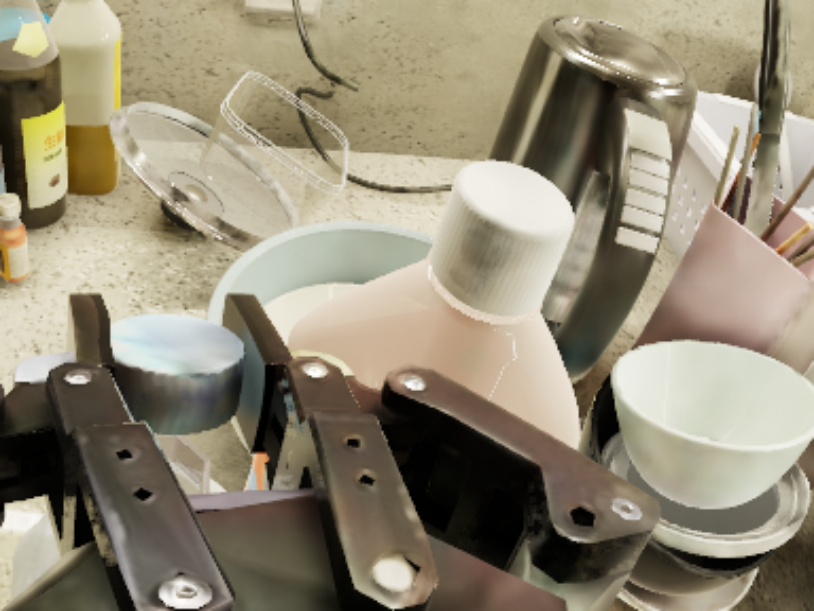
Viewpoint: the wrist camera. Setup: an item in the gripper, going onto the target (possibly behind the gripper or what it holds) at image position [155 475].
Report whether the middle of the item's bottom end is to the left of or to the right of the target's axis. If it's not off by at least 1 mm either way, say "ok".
ok
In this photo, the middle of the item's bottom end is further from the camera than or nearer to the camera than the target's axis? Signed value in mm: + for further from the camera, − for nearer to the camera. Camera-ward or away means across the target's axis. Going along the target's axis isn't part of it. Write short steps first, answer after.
Bottom at (166, 398), target at (155, 475)
Gap along the axis ≈ 14.3 mm
Pushed straight on, it lands at (162, 435)
Its miss has a component of 40.5 px further from the camera
Scale that way ≈ 3.54 px/mm
Offset = 40.5 / 3.54 = 11.4 mm
Final answer: 11.4
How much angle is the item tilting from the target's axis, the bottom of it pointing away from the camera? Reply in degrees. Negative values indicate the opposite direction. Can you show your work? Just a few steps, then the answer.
If it were straight, the item would be seen about 38° from end-on
It's seen about 62° from end-on
Its tail end leans 62 - 38 = 24° further from the camera, so its bottom points nearer to the camera
Final answer: -24
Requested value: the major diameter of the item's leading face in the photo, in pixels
145 px
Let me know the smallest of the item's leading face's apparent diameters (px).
68 px
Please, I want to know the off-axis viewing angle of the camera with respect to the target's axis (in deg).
32°
